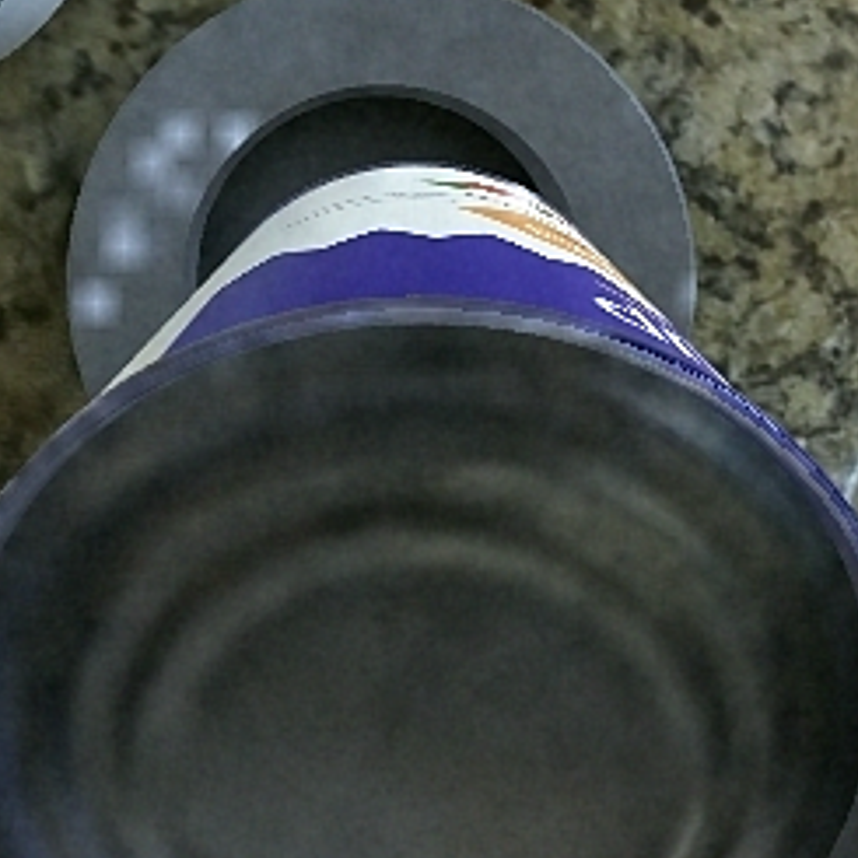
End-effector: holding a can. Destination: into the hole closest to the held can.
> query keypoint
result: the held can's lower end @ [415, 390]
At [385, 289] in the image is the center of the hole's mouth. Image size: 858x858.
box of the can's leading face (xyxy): [190, 160, 640, 595]
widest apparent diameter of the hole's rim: 405 px
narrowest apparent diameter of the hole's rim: 400 px
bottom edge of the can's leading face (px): [413, 595]
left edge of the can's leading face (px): [190, 387]
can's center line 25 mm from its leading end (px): [416, 438]
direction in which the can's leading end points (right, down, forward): [0.04, -0.29, 0.96]
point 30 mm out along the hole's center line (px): [392, 304]
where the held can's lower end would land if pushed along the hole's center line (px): [402, 357]
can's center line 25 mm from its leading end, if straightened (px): [427, 420]
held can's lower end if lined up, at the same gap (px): [394, 308]
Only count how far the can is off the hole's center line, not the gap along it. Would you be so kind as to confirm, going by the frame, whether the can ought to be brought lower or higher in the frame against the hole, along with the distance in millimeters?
Higher, 13 mm
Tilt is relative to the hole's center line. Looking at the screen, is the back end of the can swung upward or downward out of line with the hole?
downward
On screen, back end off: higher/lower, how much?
Lower, 6°
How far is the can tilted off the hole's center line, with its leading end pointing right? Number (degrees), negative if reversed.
+4
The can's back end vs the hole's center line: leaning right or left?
left
